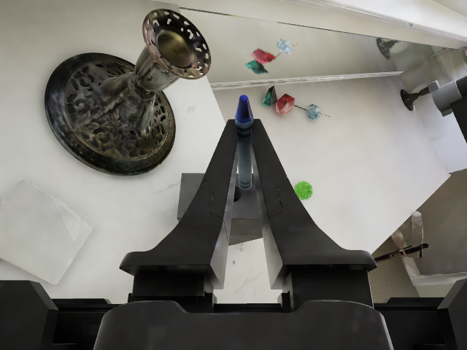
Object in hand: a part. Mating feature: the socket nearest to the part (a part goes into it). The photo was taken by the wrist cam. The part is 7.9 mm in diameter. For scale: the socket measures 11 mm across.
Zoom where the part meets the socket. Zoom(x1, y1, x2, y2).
zoom(200, 140, 300, 240)
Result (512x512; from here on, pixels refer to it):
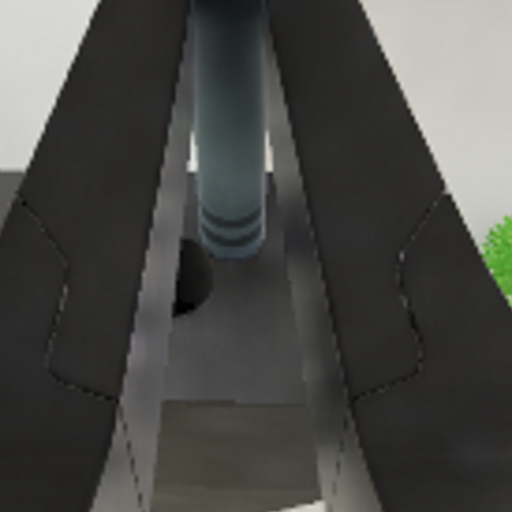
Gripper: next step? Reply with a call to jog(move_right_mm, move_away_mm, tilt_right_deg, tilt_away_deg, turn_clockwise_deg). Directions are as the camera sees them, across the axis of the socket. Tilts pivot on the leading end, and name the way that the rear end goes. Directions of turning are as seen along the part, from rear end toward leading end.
jog(-8.0, -2.2, 0, 0, 0)
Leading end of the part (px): [232, 237]
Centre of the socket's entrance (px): [170, 275]
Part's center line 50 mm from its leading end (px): [228, 17]
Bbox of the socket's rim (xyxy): [125, 235, 214, 316]
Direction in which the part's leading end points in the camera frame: [0.04, 0.45, 0.89]
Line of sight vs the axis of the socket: 24 degrees
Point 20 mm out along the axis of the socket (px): [162, 205]
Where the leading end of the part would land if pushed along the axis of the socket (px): [233, 255]
